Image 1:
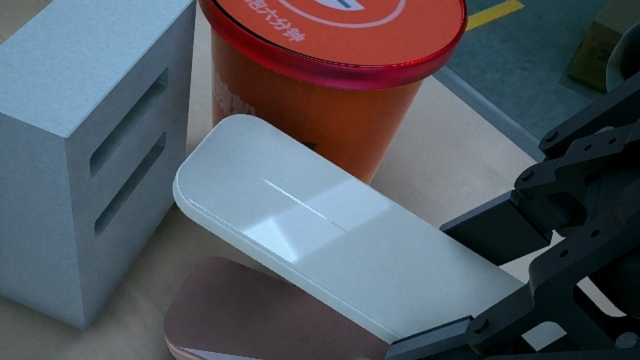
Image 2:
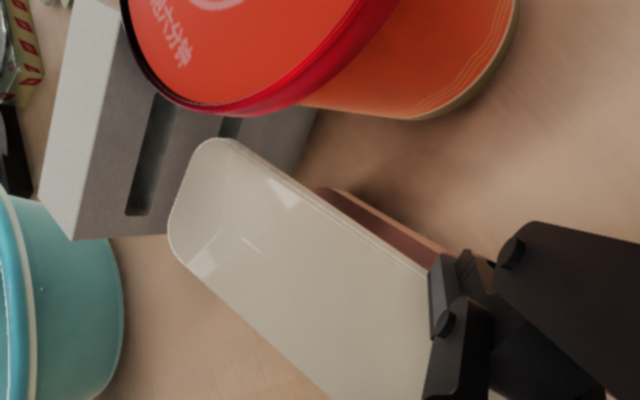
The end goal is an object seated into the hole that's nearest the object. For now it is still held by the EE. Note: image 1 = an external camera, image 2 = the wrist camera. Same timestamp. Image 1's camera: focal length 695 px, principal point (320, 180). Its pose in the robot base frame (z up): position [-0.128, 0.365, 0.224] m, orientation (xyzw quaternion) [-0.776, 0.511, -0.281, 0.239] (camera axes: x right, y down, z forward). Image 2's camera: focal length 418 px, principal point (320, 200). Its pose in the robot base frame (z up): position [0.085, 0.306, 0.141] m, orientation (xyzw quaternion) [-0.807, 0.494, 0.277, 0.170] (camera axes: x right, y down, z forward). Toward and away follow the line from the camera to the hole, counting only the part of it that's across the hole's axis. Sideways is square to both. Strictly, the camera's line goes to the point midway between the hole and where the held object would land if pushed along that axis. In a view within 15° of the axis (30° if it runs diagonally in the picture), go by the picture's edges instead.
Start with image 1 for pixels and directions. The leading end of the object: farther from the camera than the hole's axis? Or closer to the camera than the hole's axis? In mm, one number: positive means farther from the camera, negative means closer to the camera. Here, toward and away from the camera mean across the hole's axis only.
-0.1

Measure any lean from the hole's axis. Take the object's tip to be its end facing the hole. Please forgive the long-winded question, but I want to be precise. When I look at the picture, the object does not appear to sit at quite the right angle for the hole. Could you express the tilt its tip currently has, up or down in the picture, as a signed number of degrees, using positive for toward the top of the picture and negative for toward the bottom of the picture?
+11°

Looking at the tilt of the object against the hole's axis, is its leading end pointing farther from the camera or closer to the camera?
Closer
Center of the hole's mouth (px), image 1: (132, 119)
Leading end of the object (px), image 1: (198, 146)
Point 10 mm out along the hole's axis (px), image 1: (158, 129)
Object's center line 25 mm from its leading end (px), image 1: (260, 185)
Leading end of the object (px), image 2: (185, 186)
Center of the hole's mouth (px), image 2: (151, 157)
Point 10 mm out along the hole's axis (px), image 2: (164, 167)
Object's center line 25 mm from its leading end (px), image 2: (232, 223)
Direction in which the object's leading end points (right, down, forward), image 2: [-0.77, -0.52, 0.37]
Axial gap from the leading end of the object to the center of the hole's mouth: 25.6 mm
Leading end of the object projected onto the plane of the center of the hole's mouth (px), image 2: (152, 158)
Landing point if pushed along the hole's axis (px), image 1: (131, 120)
